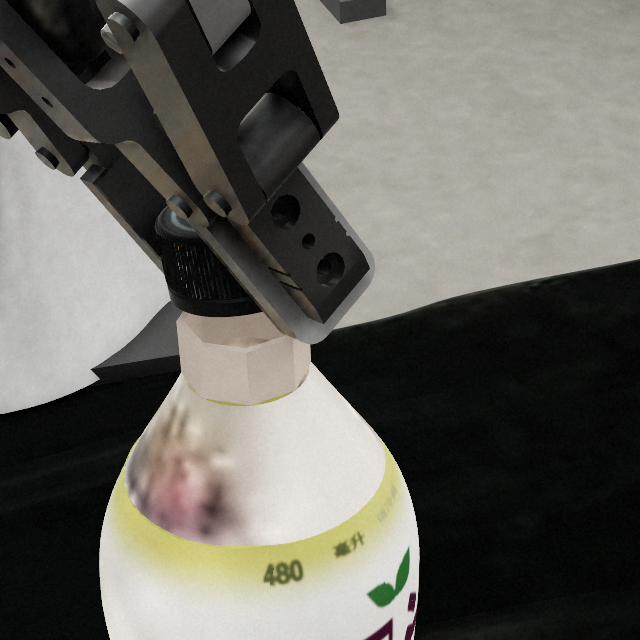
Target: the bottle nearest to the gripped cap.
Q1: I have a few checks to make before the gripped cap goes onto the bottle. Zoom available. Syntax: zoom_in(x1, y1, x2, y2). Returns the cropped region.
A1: zoom_in(100, 150, 390, 440)
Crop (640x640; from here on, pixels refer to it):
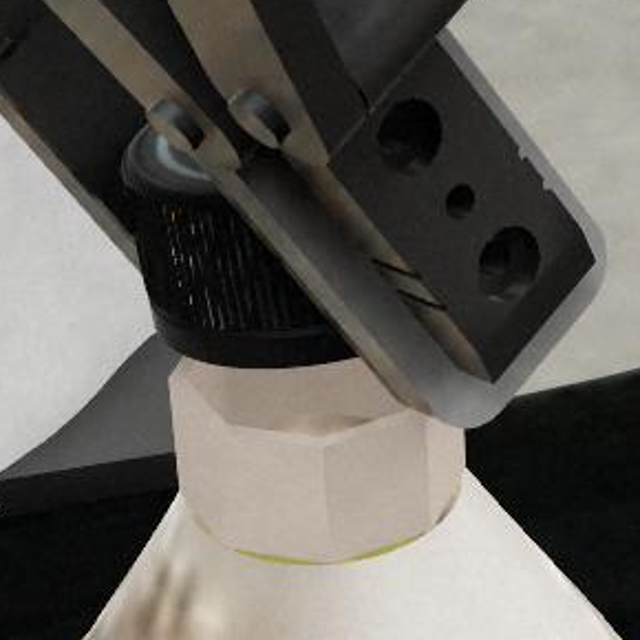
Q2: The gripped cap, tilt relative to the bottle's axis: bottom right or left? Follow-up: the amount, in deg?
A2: 7° right
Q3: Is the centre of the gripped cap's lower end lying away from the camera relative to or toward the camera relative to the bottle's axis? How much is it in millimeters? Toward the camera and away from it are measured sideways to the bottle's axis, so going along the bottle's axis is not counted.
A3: 2.7 mm away
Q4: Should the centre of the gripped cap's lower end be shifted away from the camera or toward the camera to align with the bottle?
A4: toward
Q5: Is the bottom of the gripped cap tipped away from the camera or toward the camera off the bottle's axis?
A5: toward
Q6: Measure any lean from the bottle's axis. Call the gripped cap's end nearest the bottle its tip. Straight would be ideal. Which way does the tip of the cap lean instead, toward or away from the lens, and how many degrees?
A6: Toward the lens, 8°
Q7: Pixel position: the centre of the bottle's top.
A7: (313, 365)
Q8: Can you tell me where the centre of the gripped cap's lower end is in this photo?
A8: (328, 289)
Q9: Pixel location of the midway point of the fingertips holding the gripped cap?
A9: (359, 248)
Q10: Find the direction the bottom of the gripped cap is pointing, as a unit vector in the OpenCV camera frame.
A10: [0.17, 0.89, 0.43]
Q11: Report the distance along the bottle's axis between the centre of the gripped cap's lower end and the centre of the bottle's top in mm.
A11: 6.3 mm
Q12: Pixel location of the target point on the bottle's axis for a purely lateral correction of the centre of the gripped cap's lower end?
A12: (309, 306)
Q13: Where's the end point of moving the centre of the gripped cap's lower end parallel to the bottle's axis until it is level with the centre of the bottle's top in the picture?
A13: (333, 347)
